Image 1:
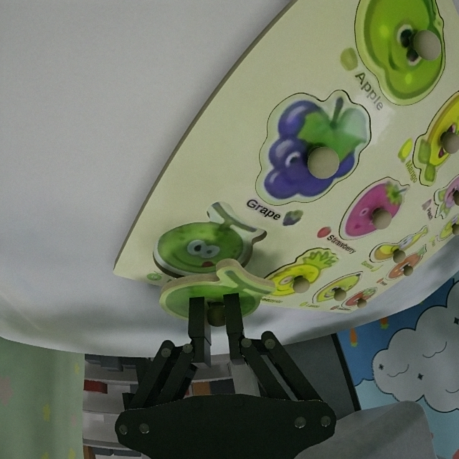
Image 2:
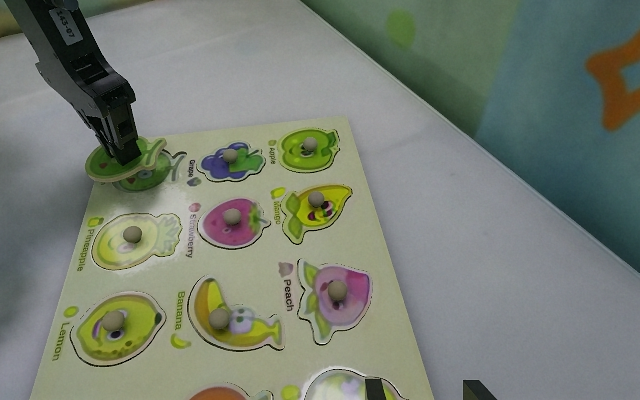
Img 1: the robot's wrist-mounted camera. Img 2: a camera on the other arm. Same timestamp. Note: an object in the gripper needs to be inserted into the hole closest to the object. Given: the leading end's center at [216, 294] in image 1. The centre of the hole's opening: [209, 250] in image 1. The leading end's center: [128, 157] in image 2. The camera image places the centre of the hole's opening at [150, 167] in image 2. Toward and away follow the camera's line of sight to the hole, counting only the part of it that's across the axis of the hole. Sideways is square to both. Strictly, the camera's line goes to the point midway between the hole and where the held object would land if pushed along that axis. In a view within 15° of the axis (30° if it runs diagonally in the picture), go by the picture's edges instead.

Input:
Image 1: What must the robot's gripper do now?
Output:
Swing the object's tail end 5° right, pivoting on its leading end. Move the object 11.9 mm towards the camera. Then slide it straight in.
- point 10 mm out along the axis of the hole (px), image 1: [211, 266]
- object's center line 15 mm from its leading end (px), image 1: [217, 321]
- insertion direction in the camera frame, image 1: [-0.17, -0.73, 0.67]
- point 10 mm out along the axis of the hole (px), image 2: [146, 158]
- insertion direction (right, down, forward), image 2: [0.02, 0.65, 0.76]
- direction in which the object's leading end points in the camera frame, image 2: [0.08, 0.70, 0.71]
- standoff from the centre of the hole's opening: 19.9 mm
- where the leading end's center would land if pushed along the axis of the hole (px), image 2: [137, 174]
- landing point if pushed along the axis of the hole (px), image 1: [211, 263]
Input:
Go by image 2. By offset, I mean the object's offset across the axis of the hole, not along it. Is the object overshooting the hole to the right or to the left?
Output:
left
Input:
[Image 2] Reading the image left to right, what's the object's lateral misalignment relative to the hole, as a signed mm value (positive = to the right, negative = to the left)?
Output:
-11.6 mm
